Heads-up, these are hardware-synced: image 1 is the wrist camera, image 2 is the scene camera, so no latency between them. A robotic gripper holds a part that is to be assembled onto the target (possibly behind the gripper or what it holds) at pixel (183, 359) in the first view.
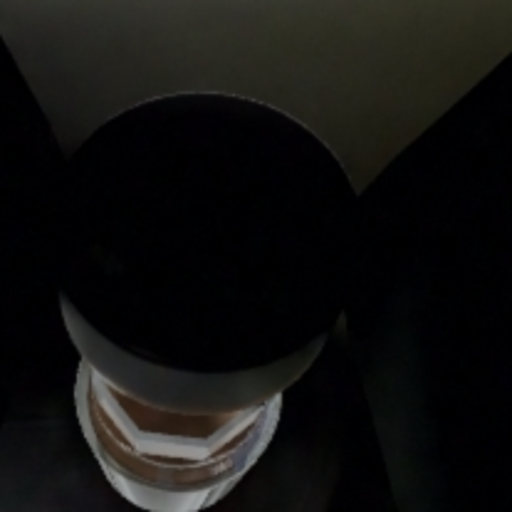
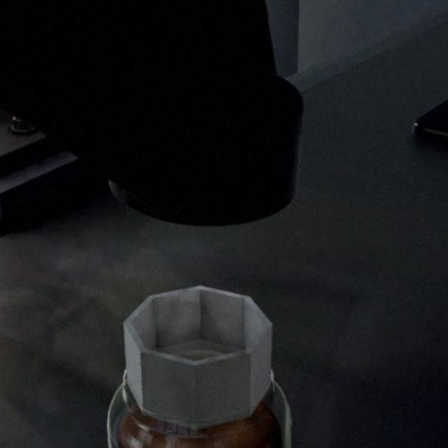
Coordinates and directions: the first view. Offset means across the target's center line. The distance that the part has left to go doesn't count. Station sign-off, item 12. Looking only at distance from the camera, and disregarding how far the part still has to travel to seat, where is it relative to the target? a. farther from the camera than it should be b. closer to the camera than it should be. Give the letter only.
a
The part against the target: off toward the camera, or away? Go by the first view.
away
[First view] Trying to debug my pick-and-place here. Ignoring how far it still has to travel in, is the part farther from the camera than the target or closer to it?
Farther
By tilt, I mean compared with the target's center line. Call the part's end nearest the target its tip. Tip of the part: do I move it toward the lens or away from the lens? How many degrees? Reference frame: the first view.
Away from the lens, 3.8°
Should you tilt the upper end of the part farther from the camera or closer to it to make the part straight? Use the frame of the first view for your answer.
closer
